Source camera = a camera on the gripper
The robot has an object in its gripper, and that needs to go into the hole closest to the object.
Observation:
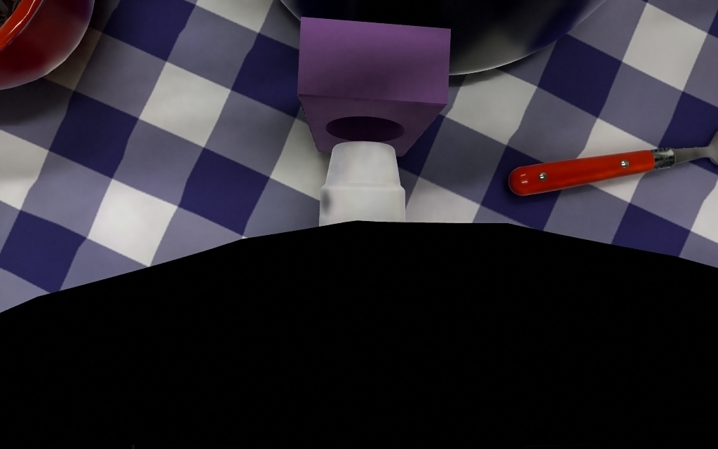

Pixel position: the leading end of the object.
[363, 145]
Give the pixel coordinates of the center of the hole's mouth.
[365, 130]
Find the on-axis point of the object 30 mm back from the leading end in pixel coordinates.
[362, 209]
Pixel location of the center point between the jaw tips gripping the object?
[360, 258]
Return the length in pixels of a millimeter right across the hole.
2.1
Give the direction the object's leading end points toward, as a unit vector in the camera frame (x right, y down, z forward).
[0.02, -1.00, -0.09]
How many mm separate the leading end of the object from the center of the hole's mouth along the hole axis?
7.7 mm
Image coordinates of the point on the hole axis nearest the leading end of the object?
[364, 147]
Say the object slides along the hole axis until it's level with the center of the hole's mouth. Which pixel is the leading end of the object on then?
[364, 129]
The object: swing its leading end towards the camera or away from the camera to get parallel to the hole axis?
away
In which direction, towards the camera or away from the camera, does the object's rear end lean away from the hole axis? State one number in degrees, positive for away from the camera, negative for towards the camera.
5.4
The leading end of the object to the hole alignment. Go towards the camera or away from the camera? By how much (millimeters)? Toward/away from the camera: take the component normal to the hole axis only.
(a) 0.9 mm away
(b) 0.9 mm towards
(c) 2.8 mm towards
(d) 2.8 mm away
d
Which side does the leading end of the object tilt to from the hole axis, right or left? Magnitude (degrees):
left, 1.3°
